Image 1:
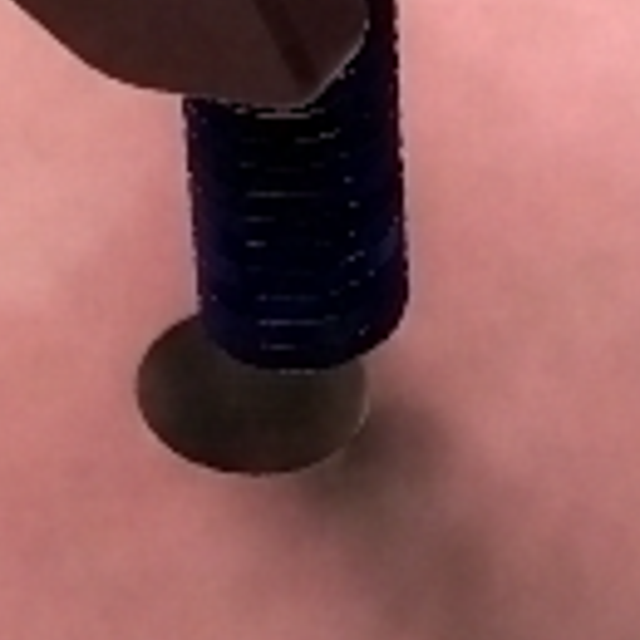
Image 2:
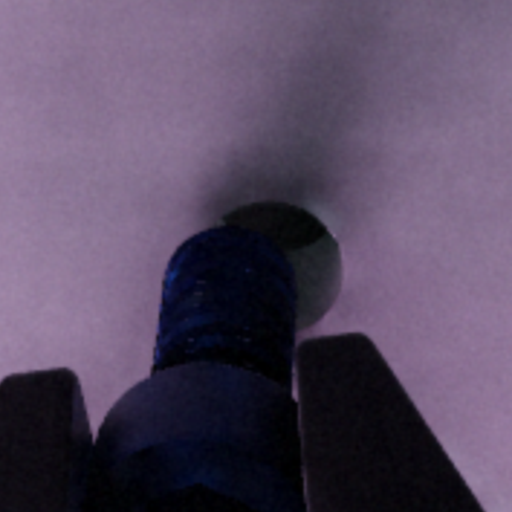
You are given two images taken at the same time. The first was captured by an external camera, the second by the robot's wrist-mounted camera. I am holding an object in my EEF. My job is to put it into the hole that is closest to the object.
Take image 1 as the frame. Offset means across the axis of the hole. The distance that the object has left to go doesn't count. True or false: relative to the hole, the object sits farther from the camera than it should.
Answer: True
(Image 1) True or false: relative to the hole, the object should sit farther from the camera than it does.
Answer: False
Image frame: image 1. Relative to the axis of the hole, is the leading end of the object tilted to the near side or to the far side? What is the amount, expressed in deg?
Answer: Near side, 3 deg
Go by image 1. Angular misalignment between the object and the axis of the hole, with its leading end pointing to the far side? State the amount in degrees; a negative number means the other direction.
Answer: -3
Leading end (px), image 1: (303, 308)
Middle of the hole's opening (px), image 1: (252, 387)
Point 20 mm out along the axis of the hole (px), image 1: (274, 11)
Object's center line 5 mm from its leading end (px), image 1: (301, 212)
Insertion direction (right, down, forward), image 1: [-0.06, 0.78, 0.63]
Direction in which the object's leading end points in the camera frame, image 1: [0.00, 0.81, 0.58]
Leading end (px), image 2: (230, 280)
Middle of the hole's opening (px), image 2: (270, 269)
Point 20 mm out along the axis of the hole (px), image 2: (256, 410)
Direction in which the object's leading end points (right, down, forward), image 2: [0.08, -0.32, 0.94]
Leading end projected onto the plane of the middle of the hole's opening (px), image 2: (233, 262)
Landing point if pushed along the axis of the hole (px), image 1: (300, 360)
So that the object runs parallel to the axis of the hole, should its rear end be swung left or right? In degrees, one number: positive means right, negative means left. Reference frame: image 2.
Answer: -1
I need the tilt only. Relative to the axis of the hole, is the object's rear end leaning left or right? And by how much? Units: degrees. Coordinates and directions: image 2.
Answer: Right, 1 deg
